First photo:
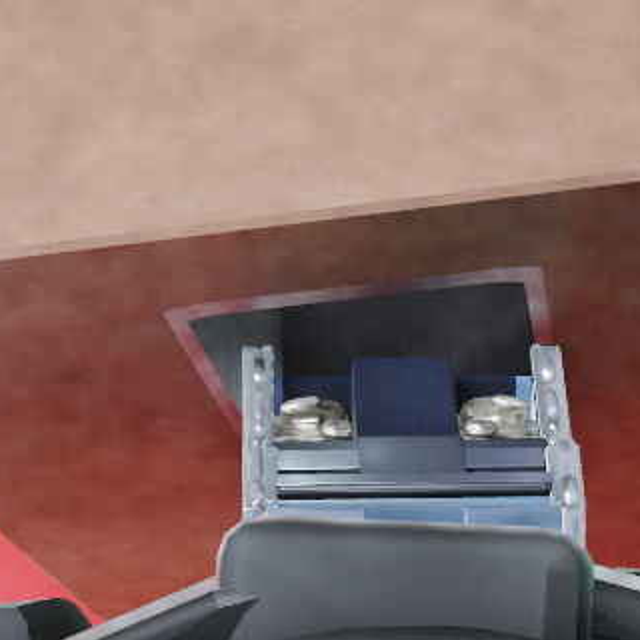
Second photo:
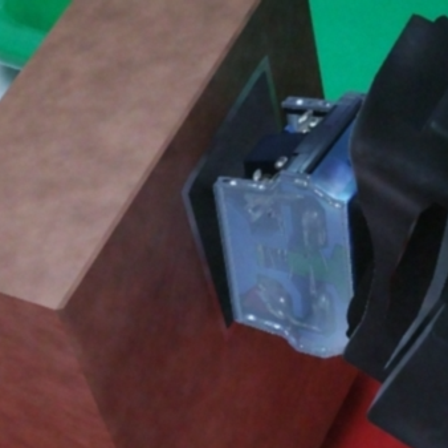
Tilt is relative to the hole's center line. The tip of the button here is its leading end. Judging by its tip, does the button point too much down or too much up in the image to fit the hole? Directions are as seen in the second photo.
down
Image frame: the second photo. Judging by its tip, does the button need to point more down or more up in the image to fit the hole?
up
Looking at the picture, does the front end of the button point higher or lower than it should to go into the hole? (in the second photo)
lower
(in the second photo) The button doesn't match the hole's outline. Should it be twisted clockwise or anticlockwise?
anticlockwise
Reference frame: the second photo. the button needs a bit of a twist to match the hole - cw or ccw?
ccw
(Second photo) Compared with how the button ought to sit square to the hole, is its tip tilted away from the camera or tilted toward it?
Away from the camera
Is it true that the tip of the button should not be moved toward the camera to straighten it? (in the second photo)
No
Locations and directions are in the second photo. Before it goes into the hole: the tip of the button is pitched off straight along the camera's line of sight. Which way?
Away from the lens
